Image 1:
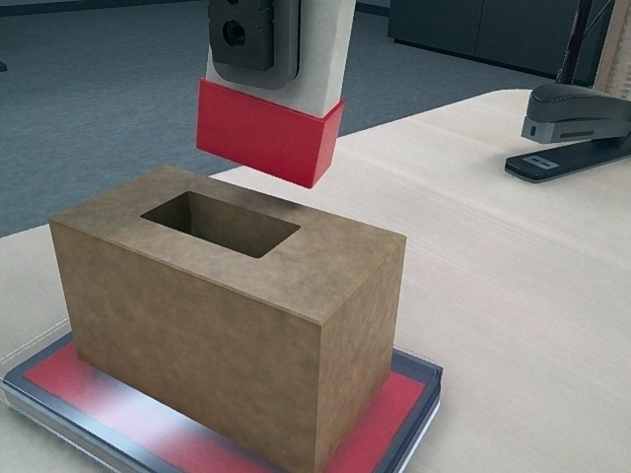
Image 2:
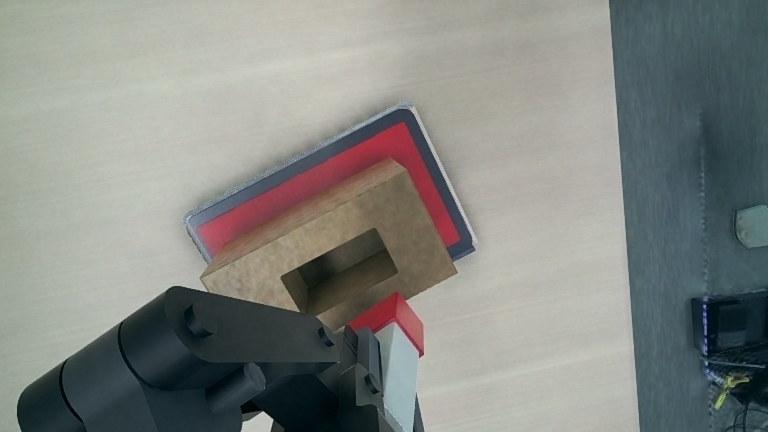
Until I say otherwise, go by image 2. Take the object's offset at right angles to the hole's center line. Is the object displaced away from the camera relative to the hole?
Yes
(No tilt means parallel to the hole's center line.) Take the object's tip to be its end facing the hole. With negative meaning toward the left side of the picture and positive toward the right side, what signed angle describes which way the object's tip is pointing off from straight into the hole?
+10.8°
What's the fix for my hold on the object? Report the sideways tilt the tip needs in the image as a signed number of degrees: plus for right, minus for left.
-10.8°
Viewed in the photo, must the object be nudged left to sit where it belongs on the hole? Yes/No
Yes
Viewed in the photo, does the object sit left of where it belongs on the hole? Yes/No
No
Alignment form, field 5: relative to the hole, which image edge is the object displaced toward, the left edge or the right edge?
Right edge
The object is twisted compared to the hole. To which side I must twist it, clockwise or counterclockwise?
Clockwise
